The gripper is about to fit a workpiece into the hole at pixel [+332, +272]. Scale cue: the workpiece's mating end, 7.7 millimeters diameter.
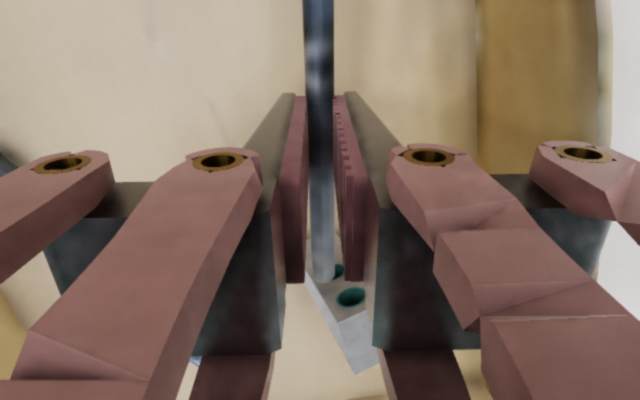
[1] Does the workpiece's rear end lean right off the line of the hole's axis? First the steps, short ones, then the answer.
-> Leading end at (323, 277)
50 mm back along its center line: (320, 132)
If it were straight, that would be at (276, 135)
The difference has a component of 42.8 px right
At about 3.51 px/mm, that's 42.8 / 3.51 = 12.2 mm
Its rear end leans asin(12.2 / 50) = 14° that way, so its leading end points left
=> Yes
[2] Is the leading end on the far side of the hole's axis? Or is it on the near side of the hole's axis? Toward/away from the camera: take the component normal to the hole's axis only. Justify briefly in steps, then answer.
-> Leading end at (323, 277), hole at (332, 272)
Gap along the axis ≈ 3.3 mm
Pushed straight in, it lands at (326, 285)
Its miss has a component of 10.1 px to the near side
Scale that way ≈ 1.58 px/mm
Offset = 10.1 / 1.58 = 6.4 mm
=> Near side
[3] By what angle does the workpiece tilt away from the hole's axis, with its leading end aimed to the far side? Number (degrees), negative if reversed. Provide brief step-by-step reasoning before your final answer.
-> If it were straight, the workpiece would be seen about 58° from end-on
It's seen about 53° from end-on
Its rear end leans 58 - 53 = 5° to the near side, so its leading end points to the far side
=> 5
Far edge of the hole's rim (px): (330, 266)
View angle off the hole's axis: 58°
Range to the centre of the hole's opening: 14.2 cm
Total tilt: 15°
